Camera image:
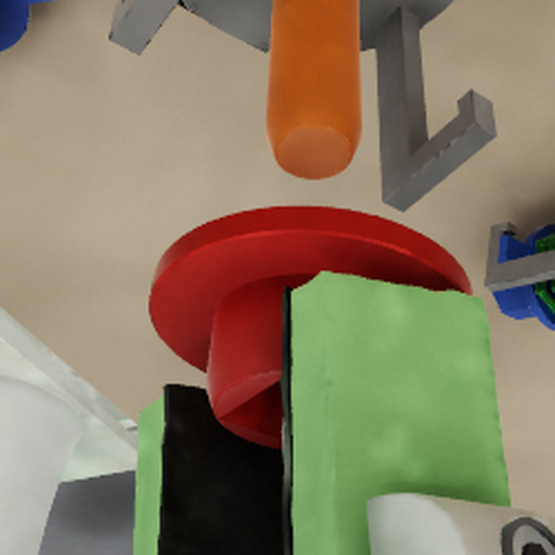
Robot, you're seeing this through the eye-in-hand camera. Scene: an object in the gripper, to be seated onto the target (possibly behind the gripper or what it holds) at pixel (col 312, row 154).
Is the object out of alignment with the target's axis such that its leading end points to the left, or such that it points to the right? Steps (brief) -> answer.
Leading end at (313, 300)
10 mm back along its center line: (308, 370)
If it were straight, that would be at (312, 368)
The difference has a component of 3.4 px to the left
At about 8.34 px/mm, that's 3.4 / 8.34 = 0.4 mm
Its rear end leans asin(0.4 / 10) = 2° that way, so its leading end points to the right
=> right

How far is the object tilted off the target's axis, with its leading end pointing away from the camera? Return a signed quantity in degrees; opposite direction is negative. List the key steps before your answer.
If it were straight, the object would be seen about 55° from end-on
It's seen about 58° from end-on
Its rear end leans 58 - 55 = 3° further from the camera, so its leading end points nearer to the camera
=> -3
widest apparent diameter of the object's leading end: 319 px
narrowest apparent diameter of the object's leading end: 171 px
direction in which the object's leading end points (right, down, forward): [0.04, -0.83, 0.55]
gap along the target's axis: 25.1 mm
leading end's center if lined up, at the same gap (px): (310, 299)
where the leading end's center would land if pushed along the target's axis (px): (315, 155)
